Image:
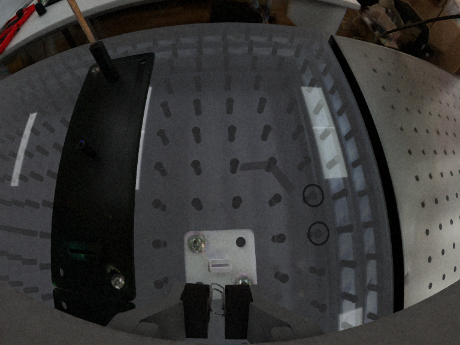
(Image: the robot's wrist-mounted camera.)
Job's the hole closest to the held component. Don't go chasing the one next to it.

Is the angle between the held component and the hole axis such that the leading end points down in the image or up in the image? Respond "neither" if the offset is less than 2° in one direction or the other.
up
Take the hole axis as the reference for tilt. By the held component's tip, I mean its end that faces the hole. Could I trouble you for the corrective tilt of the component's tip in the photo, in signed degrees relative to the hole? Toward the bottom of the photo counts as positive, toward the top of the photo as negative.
+7°
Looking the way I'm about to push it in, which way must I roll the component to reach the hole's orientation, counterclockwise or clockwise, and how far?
Counterclockwise, 30°.
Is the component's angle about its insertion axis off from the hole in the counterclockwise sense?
No.
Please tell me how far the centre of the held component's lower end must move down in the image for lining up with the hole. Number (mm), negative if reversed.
-9.1
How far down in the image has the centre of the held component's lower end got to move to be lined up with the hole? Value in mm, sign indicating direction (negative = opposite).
-9.1
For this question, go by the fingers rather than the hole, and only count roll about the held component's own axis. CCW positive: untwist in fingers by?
+25°
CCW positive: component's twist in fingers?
-25°
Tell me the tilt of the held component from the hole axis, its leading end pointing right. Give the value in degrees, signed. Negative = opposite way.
0
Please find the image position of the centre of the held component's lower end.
(218, 284)
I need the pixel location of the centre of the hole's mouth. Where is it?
(219, 266)
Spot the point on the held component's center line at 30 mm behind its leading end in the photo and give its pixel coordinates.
(216, 308)
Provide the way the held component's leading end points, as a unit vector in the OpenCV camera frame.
[-0.03, 0.20, 0.98]
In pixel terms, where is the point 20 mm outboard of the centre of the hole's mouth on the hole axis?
(219, 270)
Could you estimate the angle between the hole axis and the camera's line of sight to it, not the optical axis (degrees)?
6°
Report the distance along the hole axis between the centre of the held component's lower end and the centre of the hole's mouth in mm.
Unclear from nearly end-on: probably 0 to 10 mm. A look from the side would settle it.
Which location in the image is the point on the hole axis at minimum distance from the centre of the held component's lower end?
(219, 267)
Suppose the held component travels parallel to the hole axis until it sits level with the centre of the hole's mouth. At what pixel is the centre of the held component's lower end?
(218, 282)
